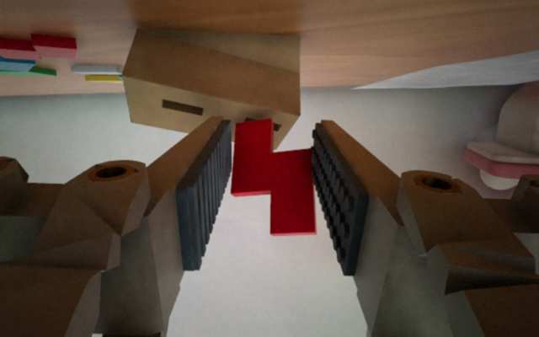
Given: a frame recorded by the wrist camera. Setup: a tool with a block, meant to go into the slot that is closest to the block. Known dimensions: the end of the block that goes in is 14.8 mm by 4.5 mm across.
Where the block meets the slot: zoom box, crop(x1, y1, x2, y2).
crop(180, 40, 410, 270)
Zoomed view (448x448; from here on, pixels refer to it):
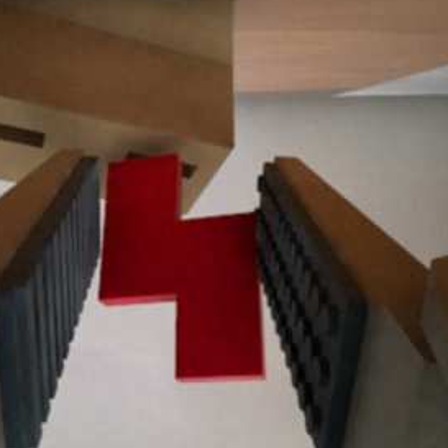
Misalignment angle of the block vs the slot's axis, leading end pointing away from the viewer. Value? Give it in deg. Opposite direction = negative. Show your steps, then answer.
Leading end at (145, 163)
30 mm back along its center line: (139, 301)
If it were straight, that would be at (136, 299)
The difference has a component of 1.9 px away from the viewer
At about 1.92 px/mm, that's 1.9 / 1.92 = 1.0 mm
Its rear end leans asin(1.0 / 30) = 2° that way, so its leading end points toward the viewer
=> -2
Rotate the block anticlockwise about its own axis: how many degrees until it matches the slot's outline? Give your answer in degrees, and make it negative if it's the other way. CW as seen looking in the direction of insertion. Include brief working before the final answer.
Across its leading end, its midline runs from (111, 168) to (179, 158)
Matched to the slot, that would run from (110, 156) to (179, 169)
So it's rolled about 33° anticlockwise
=> -33
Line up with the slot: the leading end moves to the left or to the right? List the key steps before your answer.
Leading end at (145, 163), slot at (160, 165)
Gap along the axis ≈ 3.7 mm
Pushed straight in, it lands at (146, 148)
Its miss has a component of 15.1 px to the left
Scale that way ≈ 4.68 px/mm
Offset = 15.1 / 4.68 = 3.2 mm
=> right
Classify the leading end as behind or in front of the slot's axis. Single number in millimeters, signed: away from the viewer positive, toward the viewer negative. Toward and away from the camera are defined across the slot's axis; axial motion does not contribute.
-5.8
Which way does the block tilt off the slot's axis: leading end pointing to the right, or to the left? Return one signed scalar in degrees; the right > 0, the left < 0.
-1
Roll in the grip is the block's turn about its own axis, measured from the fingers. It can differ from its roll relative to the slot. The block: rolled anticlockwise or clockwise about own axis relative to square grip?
anticlockwise
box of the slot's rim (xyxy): [122, 151, 198, 179]
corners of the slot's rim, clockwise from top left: (128, 151), (198, 166), (190, 179), (122, 165)
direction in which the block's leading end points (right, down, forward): [0.02, -0.91, 0.41]
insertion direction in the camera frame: [0.03, -0.90, 0.44]
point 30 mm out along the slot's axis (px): (153, 293)
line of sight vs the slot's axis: 56°
